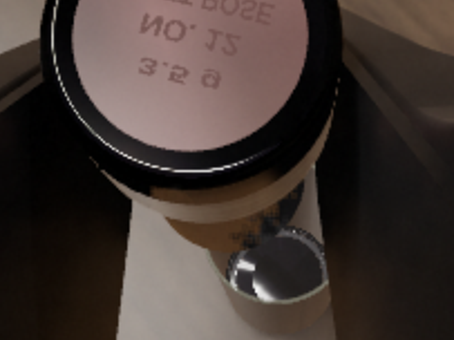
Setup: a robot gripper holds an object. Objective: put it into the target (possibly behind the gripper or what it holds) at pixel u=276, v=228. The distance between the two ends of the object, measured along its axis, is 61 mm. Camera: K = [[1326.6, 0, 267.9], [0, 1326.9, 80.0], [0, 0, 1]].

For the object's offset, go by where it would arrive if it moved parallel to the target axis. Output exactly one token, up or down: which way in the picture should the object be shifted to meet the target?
down
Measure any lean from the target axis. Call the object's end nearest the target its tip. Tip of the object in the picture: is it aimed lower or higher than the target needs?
higher
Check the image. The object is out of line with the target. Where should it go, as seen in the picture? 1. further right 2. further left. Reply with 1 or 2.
1
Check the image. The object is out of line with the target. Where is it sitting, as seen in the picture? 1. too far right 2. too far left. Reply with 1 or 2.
2
